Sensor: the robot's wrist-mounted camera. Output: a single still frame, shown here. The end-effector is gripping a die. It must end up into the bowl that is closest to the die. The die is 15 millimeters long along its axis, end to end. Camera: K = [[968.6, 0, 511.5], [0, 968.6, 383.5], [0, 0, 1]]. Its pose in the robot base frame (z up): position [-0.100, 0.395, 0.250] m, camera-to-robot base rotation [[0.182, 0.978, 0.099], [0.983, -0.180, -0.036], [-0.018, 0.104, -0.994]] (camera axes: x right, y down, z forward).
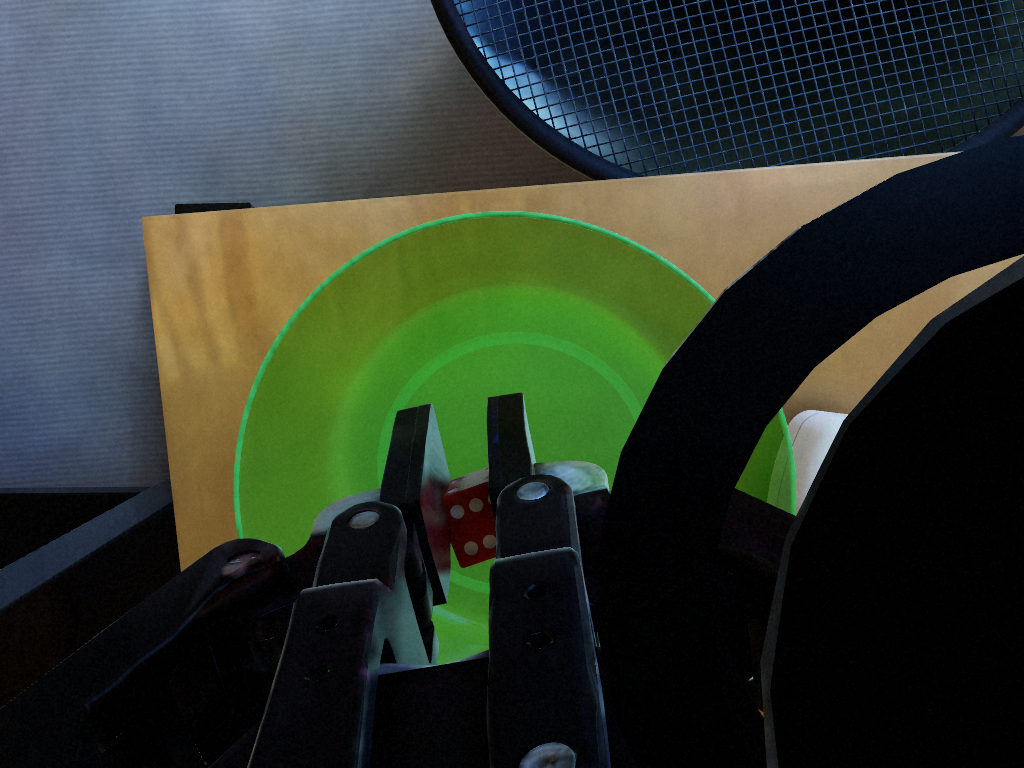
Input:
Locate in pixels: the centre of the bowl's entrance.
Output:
(512, 498)

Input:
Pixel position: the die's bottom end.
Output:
(486, 503)

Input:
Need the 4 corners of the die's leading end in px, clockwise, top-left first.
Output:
(441, 482), (507, 459), (532, 524), (465, 547)

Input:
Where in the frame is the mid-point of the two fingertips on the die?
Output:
(468, 445)

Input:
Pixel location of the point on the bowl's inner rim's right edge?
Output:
(794, 499)

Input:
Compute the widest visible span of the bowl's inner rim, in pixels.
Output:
555 px

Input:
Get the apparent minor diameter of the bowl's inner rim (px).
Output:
542 px

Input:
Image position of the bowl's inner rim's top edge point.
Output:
(512, 214)

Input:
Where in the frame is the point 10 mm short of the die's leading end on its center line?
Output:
(484, 517)

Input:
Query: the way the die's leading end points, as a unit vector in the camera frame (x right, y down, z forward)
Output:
[0.02, -0.14, 0.99]

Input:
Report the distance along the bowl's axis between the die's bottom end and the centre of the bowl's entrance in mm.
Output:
Hard to tell from nearly end-on: about 4 to 26 mm. A look from the side would settle it.

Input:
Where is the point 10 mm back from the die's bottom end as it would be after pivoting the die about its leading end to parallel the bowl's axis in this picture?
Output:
(484, 515)

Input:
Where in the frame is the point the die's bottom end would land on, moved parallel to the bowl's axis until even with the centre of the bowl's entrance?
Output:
(488, 496)

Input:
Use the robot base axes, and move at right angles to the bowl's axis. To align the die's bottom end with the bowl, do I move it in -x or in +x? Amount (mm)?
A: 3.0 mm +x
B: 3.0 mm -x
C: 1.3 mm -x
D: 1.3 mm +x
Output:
D

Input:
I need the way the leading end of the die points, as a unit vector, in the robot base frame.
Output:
[-0.03, 0.01, -1.00]

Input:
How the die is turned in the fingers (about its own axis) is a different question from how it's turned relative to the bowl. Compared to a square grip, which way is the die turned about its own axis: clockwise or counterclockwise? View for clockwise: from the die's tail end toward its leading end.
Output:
Counterclockwise

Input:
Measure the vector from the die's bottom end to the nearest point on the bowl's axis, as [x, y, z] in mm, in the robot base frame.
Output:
[1.3, 5.1, 0.0]

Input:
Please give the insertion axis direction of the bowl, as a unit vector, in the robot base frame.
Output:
[0.00, 0.00, -1.00]

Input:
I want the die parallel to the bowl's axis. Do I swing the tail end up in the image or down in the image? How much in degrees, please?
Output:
Up, 2°

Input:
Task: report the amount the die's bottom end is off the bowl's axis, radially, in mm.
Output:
5.2 mm
